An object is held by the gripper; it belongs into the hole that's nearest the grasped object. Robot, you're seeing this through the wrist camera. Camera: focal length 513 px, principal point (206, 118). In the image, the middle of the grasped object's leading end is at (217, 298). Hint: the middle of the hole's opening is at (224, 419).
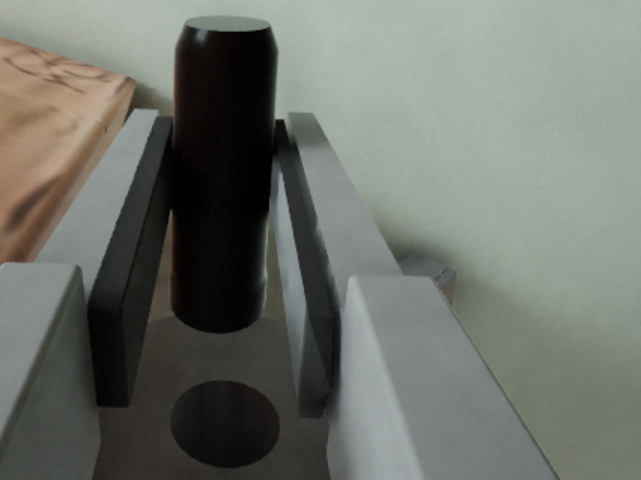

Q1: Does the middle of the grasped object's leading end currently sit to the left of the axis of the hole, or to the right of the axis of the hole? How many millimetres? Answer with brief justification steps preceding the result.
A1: Leading end at (217, 298), hole at (224, 419)
Gap along the axis ≈ 24.3 mm
Pushed straight in, it lands at (212, 418)
Its miss has a component of 12.2 px to the left
Scale that way ≈ 5.53 px/mm
Offset = 12.2 / 5.53 = 2.2 mm
=> 2.2 mm left
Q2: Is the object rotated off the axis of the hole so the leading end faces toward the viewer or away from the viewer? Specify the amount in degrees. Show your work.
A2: If it were straight, the object would be seen about 58° from end-on
It's seen about 50° from end-on
Its tail end leans 58 - 50 = 8° toward the viewer, so its leading end points away from the viewer
=> 8° away
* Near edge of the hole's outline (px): (223, 468)
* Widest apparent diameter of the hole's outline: 111 px
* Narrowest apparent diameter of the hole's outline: 87 px
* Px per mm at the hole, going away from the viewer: 4.4
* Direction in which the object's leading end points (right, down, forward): [-0.02, 0.93, 0.36]
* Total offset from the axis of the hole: 2.2 mm
